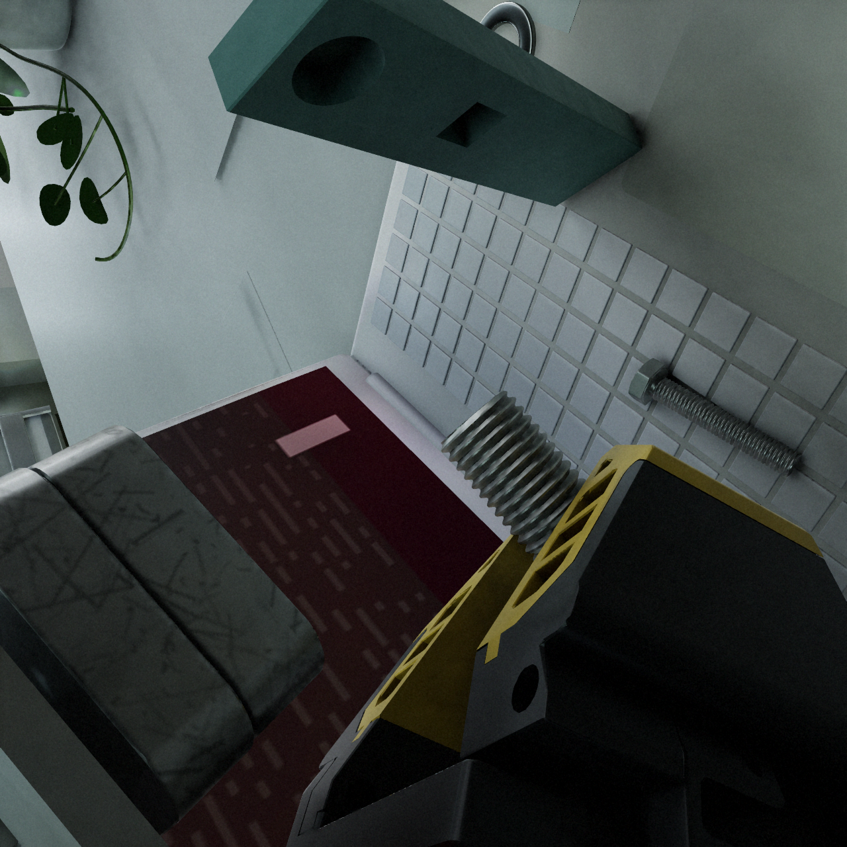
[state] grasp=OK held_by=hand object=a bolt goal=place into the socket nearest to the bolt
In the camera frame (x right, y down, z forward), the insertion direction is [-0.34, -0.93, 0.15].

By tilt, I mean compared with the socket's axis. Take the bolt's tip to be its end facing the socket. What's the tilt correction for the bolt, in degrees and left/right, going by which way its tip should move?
20° right
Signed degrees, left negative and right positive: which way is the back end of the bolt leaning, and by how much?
+20°
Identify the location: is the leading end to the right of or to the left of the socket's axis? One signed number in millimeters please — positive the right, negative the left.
0
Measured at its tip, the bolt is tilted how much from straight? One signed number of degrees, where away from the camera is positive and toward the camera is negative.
-7°
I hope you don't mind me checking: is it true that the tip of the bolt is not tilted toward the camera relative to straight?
No
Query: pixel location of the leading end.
[470, 416]
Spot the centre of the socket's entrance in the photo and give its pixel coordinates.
[339, 72]
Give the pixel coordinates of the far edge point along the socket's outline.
[349, 100]
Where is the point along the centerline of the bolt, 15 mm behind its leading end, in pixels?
[516, 471]
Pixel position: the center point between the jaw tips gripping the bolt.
[588, 500]
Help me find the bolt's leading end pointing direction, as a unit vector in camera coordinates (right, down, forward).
[-0.64, -0.76, 0.05]
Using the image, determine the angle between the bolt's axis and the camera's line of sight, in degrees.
89°
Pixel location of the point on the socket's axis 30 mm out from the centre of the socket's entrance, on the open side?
[382, 187]
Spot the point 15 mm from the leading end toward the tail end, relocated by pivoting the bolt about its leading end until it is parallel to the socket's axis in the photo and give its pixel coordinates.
[495, 483]
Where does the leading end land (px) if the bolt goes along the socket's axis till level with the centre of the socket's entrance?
[340, 71]
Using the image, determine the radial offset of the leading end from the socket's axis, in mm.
1 mm
